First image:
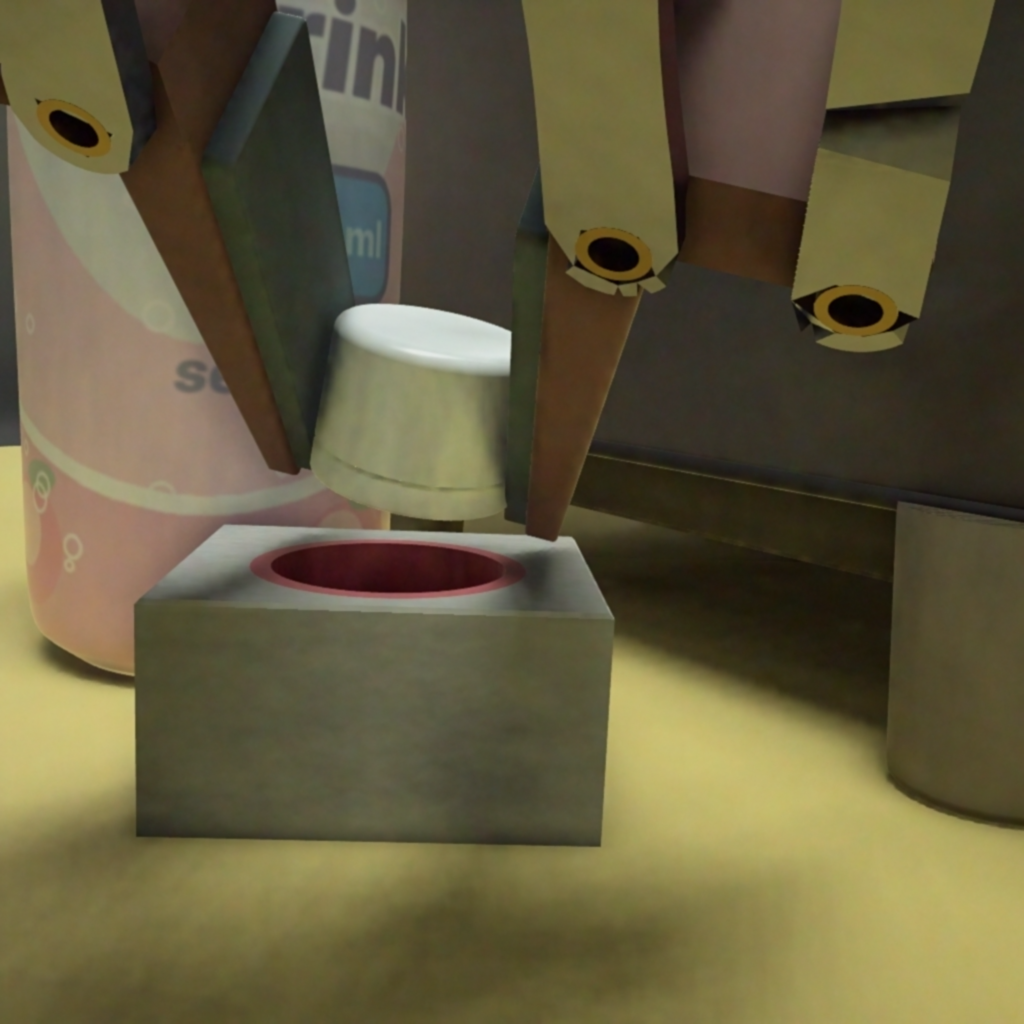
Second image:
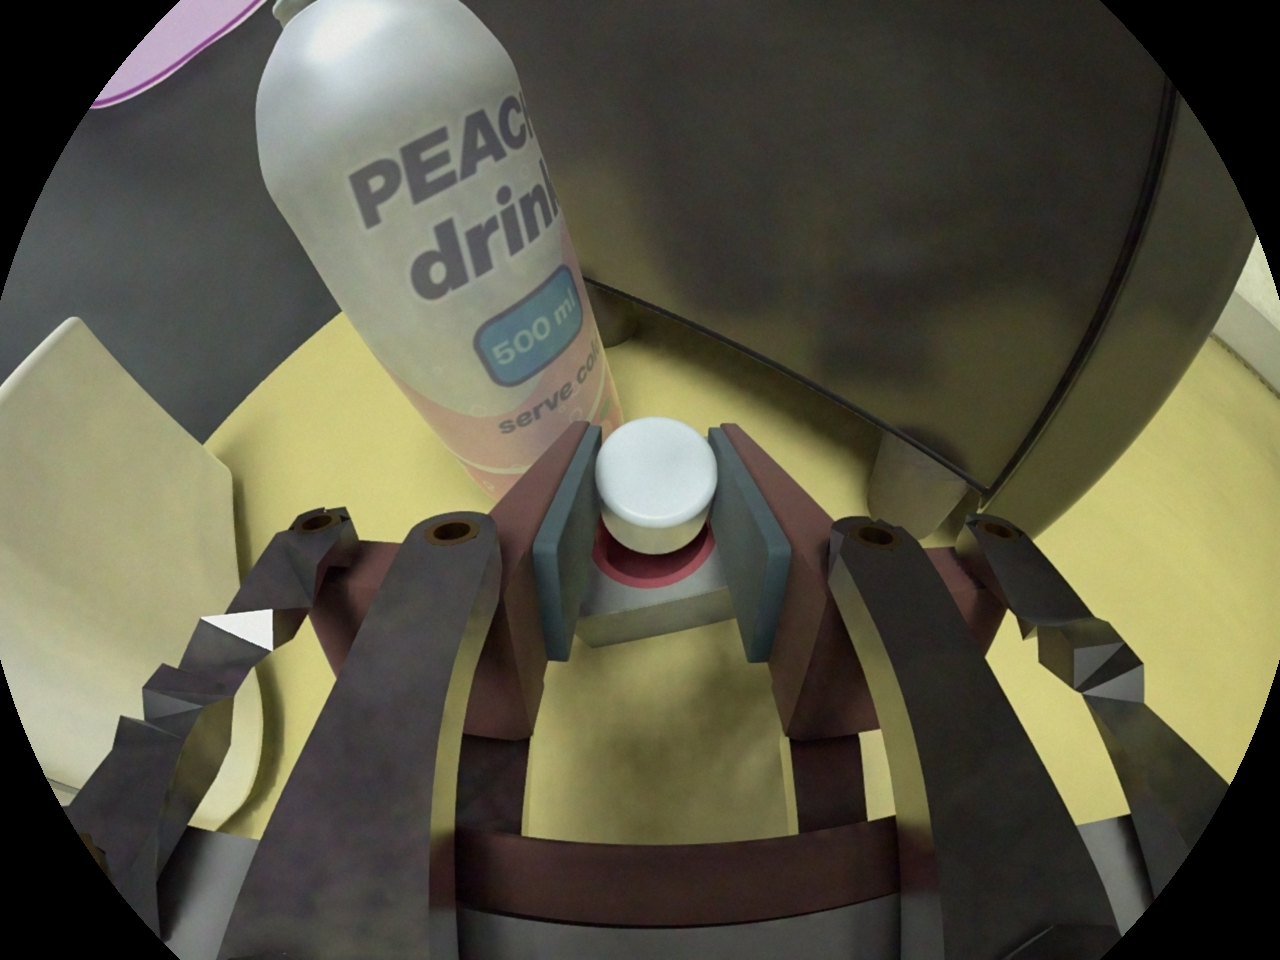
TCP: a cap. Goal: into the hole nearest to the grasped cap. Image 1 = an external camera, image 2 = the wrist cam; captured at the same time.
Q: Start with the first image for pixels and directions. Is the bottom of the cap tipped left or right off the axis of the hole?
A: Left
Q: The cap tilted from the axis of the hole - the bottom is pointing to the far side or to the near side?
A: Far side
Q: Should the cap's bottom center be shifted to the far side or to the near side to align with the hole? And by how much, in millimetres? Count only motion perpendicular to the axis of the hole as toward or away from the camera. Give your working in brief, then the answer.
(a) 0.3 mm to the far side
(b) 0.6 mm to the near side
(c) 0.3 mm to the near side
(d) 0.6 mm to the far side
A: The first image: bottom at (411, 479), hole at (389, 565)
The second image: bottom at (654, 502), hole at (651, 525)
Let g be the gap along the axis, d the offset away from the first image's camera, and s the offset to the right in the first image
s ≈ 2.6 mm
In the first image it looks 11.2 mm out along the axis: 0.98 g + 0.21 d = 11.2
In the second image it looks 5.1 mm out along the axis: 0.5 g + 0.86 d - 0.07 s = 5.1
Solving: g = 11.6 mm, d = -0.6 mm
=> d
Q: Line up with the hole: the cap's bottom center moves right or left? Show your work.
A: Bottom at (411, 479), hole at (389, 565)
Gap along the axis ≈ 11.6 mm
Pushed straight in, it lands at (409, 567)
Its miss has a component of 19.9 px right
Scale that way ≈ 7.63 px/mm
Offset = 19.9 / 7.63 = 2.6 mm
=> Left
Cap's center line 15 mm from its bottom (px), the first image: (432, 369)
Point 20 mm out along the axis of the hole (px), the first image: (393, 413)
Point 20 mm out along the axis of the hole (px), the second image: (636, 484)
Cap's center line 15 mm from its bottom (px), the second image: (656, 476)
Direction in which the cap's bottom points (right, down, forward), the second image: [0.00, 0.41, 0.91]
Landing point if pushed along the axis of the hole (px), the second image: (661, 524)
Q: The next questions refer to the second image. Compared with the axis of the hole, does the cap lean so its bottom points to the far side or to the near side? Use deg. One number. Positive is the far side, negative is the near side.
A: 13
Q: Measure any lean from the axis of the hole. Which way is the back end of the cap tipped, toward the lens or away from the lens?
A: Toward the lens
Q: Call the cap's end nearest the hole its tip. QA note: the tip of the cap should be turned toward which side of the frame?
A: Right
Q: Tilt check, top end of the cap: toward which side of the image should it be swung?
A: Left
